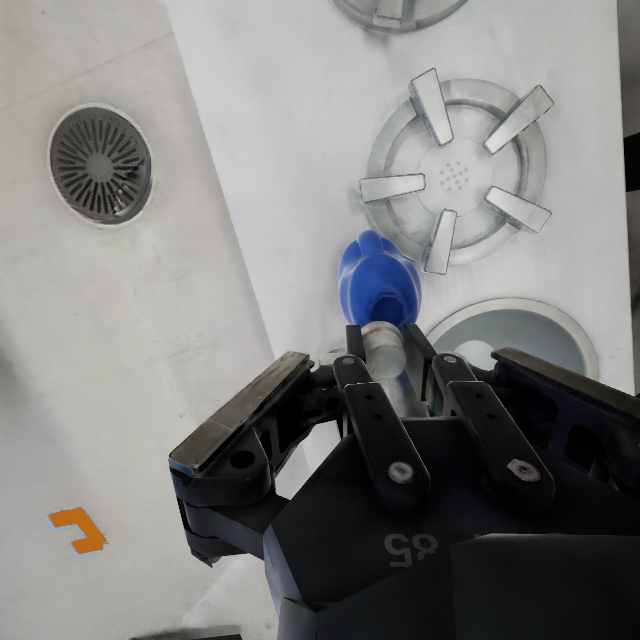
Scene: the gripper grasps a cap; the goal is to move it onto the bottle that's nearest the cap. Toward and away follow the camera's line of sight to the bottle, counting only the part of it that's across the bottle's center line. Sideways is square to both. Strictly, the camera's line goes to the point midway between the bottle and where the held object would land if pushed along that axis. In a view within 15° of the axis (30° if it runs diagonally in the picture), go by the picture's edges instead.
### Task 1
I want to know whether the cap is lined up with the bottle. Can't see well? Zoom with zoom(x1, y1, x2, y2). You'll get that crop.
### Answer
zoom(270, 260, 430, 420)
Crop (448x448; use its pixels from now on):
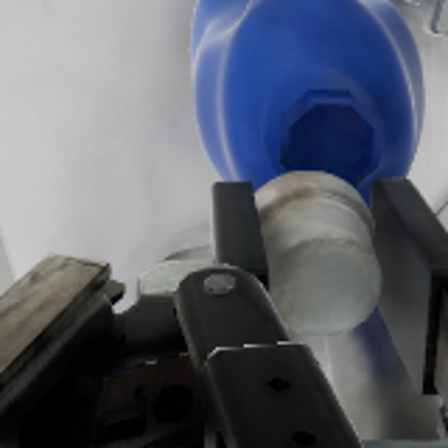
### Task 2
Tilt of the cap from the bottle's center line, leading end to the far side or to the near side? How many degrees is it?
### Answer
near side, 6 degrees
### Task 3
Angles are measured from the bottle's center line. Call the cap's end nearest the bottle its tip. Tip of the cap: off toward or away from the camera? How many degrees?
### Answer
Toward, 6°
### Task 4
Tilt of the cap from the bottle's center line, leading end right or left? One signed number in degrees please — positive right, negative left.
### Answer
-1
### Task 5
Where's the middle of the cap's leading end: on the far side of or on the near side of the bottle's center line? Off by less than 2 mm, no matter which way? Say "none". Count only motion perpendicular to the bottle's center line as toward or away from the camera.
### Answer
far side
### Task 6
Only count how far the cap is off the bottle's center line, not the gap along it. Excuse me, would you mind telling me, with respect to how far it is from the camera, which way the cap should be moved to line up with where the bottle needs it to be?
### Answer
Nearer the camera
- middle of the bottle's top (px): [331, 145]
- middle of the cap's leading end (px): [304, 230]
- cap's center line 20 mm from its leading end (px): [320, 278]
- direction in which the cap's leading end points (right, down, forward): [0.02, -0.34, 0.94]
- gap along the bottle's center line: 0.34 cm
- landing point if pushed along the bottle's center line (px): [302, 225]
